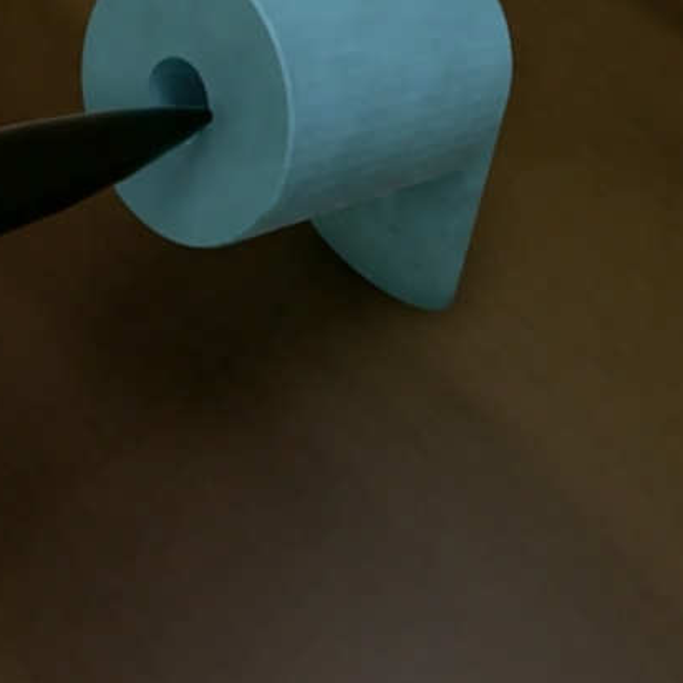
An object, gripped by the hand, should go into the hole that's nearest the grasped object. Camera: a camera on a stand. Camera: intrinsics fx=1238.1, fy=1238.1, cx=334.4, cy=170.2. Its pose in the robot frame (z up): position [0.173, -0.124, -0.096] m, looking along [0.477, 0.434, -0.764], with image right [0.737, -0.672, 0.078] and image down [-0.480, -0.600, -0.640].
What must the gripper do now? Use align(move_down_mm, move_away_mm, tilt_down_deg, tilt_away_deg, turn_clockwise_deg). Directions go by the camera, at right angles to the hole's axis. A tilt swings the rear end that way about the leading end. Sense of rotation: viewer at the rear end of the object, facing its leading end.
align(-2.3, 5.4, -4, 3, 0)
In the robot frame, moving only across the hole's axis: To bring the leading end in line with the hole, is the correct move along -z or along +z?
-z
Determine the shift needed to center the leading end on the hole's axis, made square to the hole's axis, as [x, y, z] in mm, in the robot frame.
[-0.8, 5.5, -1.9]
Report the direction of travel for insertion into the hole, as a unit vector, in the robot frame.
[0.92, 0.00, -0.40]
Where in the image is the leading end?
[209, 114]
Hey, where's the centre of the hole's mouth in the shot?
[177, 100]
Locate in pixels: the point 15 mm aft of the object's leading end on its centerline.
[114, 144]
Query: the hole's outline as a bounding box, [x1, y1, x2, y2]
[147, 57, 208, 144]
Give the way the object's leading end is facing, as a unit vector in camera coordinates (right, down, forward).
[0.60, -0.25, 0.76]
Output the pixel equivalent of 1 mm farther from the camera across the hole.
5.7
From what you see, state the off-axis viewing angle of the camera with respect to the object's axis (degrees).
45
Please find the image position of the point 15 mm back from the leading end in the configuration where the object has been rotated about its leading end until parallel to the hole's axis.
[107, 135]
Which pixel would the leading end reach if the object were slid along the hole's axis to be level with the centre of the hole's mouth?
[212, 113]
